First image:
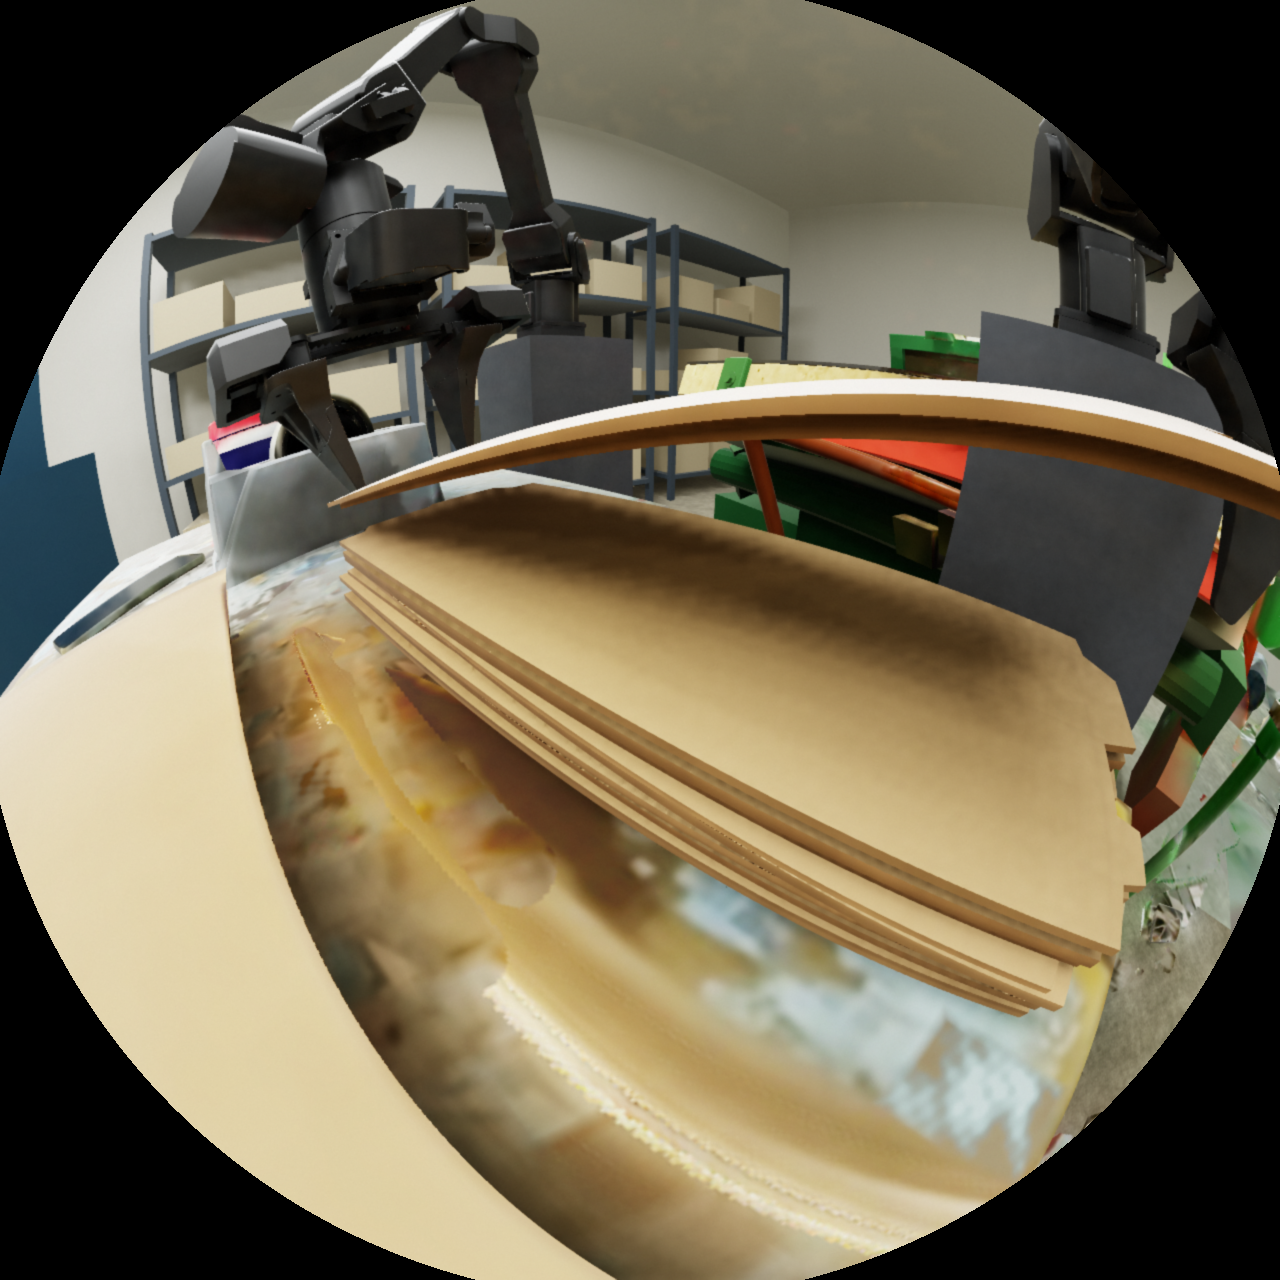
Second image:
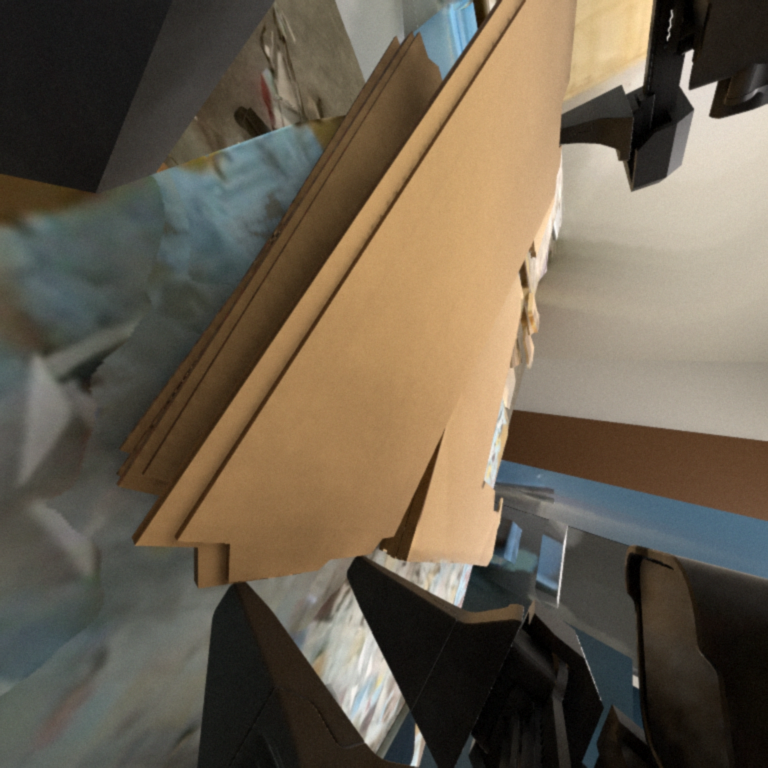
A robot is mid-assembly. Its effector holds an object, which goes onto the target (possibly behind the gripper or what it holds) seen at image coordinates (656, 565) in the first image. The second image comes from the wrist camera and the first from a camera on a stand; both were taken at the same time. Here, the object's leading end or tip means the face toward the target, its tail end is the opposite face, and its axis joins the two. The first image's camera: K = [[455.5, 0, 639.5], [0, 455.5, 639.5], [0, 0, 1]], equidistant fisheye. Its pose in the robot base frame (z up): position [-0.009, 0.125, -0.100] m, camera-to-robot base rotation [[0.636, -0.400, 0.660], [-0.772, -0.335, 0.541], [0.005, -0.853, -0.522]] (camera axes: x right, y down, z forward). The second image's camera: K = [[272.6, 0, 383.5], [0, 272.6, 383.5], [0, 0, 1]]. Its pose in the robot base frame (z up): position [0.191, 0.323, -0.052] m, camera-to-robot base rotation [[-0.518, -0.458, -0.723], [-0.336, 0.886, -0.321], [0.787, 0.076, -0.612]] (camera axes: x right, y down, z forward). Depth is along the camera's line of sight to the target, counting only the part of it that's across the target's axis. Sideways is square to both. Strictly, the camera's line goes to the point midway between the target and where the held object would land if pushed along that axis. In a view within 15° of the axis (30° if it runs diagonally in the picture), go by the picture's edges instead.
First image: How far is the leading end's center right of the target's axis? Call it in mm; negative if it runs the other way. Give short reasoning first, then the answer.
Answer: Leading end at (648, 420), target at (656, 565)
Gap along the axis ≈ 44.7 mm
Pushed straight on, it lands at (646, 556)
Its miss has a component of 9.7 px left
Scale that way ≈ 3.11 px/mm
Offset = 9.7 / 3.11 = 3.1 mm
Answer: -3.1
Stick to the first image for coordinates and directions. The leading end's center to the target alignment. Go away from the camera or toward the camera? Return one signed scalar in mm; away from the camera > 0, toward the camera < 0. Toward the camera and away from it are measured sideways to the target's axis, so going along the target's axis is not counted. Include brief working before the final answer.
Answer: The first image: leading end at (648, 420), target at (656, 565)
The second image: leading end at (459, 261), target at (395, 272)
Let g be the gap along the axis, d the offset away from the first image's camera, and s the offset to the right in the first image
s ≈ -3.1 mm
In the first image it looks 44.4 mm out along the axis: 0.93 g + 0.38 d = 44.4
In the second image it looks 32.0 mm out along the axis: 0.83 g - 0.55 d + 0.13 s = 32.0
Solving: g = 44.4 mm, d = 8.1 mm
Answer: -8.1
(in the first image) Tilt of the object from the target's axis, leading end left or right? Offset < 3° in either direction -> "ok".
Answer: right
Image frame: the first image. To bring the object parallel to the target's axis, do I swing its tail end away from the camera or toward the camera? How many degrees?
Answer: toward, 1°
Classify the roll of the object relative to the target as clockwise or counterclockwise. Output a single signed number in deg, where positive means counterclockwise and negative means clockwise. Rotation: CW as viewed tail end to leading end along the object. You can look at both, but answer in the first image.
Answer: 0
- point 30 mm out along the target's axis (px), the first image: (657, 471)
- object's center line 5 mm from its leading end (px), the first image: (644, 404)
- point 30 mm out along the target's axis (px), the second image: (439, 262)
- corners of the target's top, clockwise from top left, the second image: (426, 20), (477, 200), (362, 540), (113, 520)
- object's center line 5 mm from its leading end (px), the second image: (468, 261)
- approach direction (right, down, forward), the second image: [-0.79, -0.08, 0.61]
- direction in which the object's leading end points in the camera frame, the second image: [-0.77, -0.28, 0.57]
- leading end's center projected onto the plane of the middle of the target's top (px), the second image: (387, 276)
